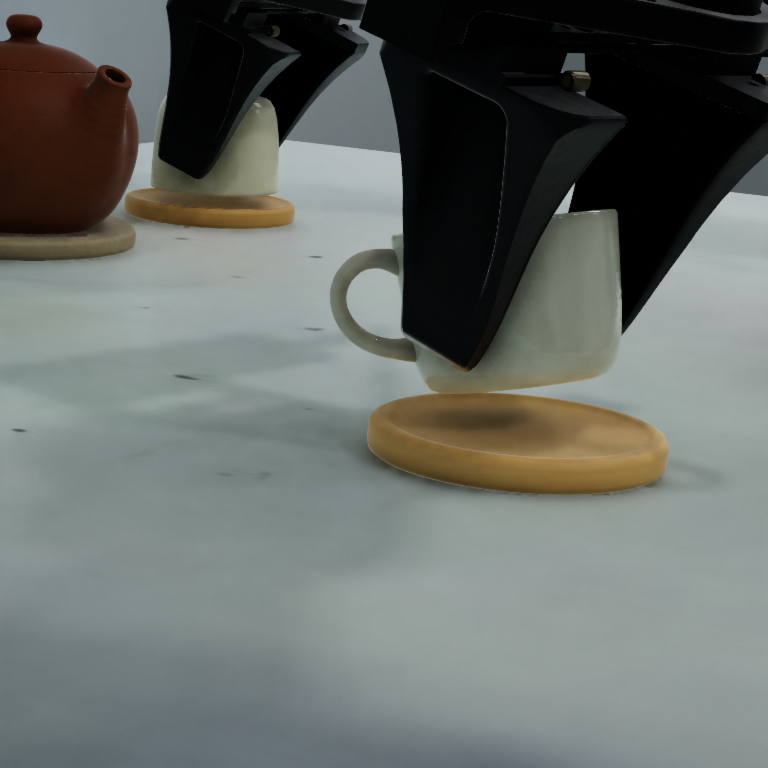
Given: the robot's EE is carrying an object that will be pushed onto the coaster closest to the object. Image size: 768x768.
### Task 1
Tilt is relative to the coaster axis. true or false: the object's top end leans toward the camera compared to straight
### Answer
false

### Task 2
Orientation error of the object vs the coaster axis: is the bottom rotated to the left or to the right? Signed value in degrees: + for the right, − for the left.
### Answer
10.5

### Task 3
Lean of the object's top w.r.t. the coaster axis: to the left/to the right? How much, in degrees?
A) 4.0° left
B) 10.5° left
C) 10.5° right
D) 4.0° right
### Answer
B

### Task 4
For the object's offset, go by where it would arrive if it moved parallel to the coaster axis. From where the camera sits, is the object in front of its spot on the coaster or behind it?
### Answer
behind

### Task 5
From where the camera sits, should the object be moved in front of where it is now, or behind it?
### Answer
in front
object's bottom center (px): [520, 384]
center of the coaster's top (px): [518, 428]
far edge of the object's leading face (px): [523, 379]
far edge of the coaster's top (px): [521, 397]
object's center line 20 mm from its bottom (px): [512, 303]
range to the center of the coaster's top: 50.0 cm
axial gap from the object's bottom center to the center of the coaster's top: 10 mm
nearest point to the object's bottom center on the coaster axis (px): [521, 387]
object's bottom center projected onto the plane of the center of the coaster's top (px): [516, 425]
